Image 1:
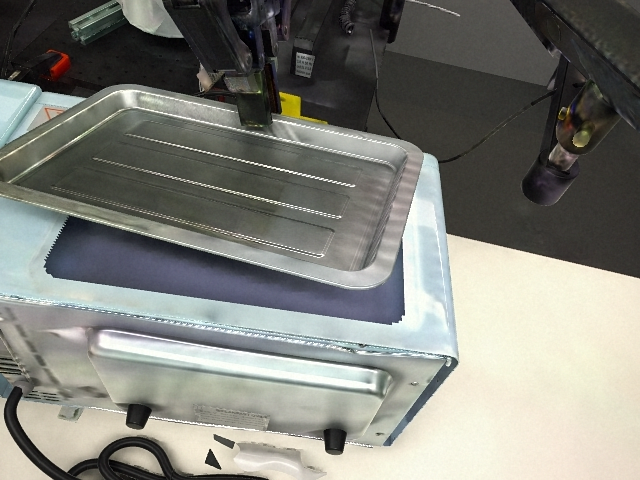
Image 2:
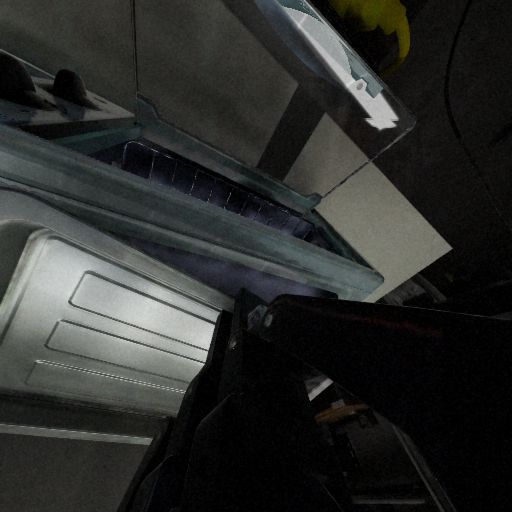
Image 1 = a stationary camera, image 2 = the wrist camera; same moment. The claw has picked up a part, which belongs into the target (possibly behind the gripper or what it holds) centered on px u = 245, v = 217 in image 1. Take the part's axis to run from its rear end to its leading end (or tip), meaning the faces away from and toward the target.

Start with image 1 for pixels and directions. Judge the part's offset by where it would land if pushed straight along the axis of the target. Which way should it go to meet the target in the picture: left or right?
Right

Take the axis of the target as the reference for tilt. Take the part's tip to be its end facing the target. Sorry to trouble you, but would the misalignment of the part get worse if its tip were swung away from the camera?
No

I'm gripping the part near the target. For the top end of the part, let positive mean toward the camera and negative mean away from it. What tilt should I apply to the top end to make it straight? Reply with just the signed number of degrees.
14

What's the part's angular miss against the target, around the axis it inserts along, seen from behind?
13 degrees clockwise

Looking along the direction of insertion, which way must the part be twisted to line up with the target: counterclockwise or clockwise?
counterclockwise

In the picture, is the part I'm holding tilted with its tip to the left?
No

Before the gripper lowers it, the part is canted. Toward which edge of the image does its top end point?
Left

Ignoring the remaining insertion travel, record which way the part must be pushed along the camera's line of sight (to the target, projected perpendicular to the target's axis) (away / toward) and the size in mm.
Away, 2 mm
